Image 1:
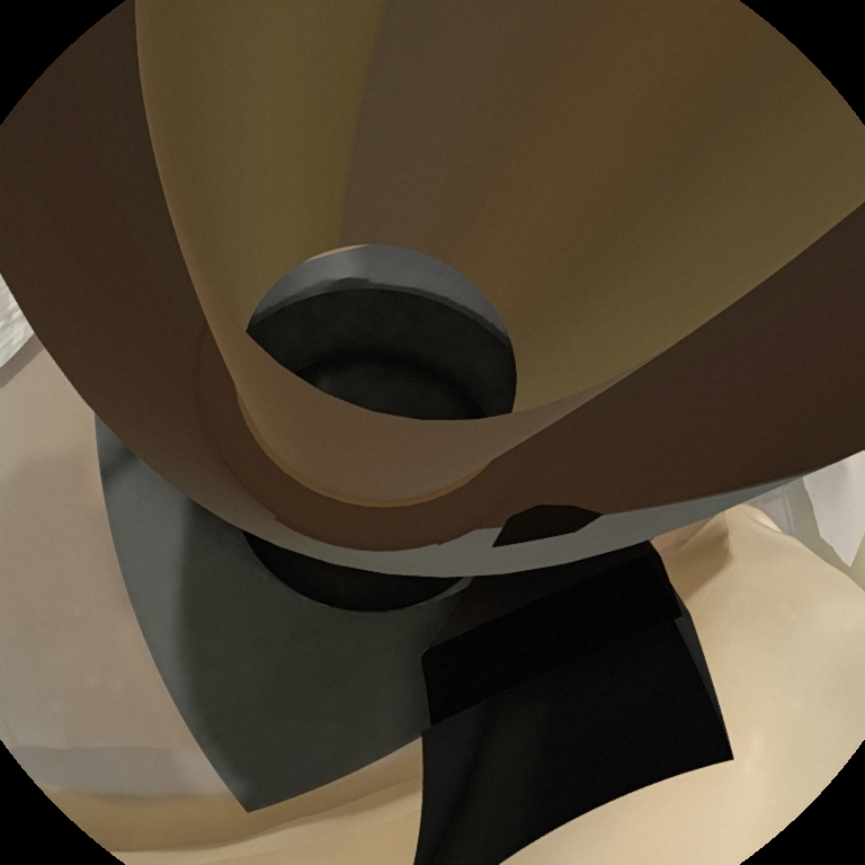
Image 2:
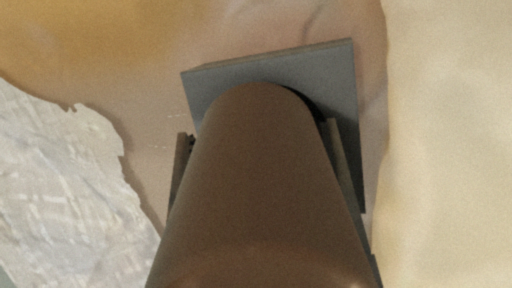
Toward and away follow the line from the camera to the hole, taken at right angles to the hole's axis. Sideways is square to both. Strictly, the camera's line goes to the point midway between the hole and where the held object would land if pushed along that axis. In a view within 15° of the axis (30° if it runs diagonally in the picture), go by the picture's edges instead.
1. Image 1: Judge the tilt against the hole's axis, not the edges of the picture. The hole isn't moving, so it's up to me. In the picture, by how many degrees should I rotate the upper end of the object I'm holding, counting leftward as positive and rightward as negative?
5°
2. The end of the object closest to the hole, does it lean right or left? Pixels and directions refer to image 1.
It leans left.
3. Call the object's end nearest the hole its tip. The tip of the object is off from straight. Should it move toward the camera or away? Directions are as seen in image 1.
toward
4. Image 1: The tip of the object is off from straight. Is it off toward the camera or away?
away
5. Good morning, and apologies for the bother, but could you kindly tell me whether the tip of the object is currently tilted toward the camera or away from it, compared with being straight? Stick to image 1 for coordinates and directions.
Away
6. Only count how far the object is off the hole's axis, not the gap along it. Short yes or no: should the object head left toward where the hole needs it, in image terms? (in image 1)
Yes
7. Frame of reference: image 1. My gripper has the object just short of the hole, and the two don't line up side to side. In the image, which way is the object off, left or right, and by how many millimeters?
Right, 1.0 mm
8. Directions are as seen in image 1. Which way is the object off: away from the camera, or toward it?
away
